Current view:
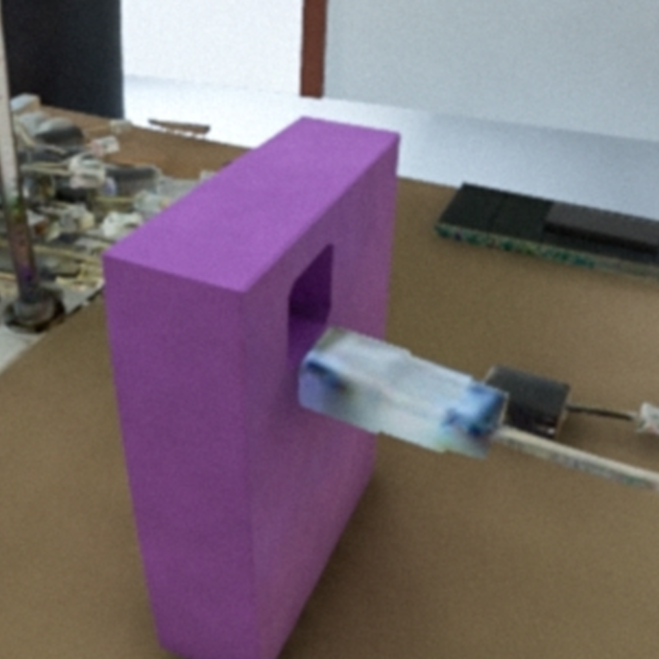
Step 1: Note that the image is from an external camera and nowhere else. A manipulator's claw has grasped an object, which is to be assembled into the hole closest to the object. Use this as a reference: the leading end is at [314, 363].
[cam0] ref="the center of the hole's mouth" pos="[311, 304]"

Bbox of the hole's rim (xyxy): [286, 236, 334, 376]
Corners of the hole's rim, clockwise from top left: [334, 236], [330, 318], [286, 376], [288, 287]
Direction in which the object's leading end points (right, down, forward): [-0.94, -0.22, 0.26]
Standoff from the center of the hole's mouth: 1.3 mm
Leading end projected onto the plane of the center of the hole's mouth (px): [306, 361]
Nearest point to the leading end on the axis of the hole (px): [319, 306]
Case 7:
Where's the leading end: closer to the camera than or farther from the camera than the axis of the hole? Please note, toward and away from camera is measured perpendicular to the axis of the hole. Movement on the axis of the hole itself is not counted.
Farther
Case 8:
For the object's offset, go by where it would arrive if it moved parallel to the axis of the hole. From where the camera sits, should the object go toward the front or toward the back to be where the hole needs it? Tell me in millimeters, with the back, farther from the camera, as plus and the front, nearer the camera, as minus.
-4.3 mm
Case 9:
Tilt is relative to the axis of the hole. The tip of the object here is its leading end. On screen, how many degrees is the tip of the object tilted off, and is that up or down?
3.8°, up
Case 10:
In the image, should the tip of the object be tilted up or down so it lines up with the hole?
down
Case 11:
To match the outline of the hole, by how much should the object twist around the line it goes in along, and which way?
Clockwise, 7.9°.
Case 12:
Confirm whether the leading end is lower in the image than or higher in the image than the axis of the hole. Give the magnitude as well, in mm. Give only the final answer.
Lower, 8.6 mm
